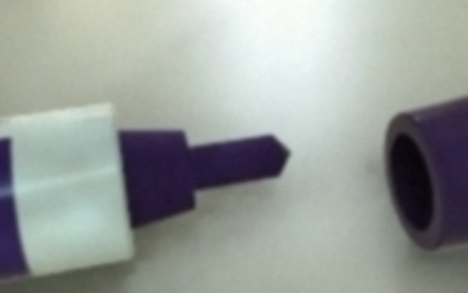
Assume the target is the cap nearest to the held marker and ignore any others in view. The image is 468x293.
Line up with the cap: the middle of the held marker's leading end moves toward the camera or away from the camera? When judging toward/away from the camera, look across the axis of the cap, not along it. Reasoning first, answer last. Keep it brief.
Leading end at (291, 152), cap at (410, 181)
Gap along the axis ≈ 12.0 mm
Pushed straight in, it lands at (387, 135)
Its miss has a component of 12.6 px away from the camera
Scale that way ≈ 3.17 px/mm
Offset = 12.6 / 3.17 = 4.0 mm
Answer: toward
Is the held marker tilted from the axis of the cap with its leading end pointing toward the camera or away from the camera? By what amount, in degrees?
0°
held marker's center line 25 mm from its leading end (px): (66, 188)
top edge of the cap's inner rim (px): (400, 133)
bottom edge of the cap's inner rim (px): (421, 231)
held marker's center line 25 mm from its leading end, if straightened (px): (67, 193)
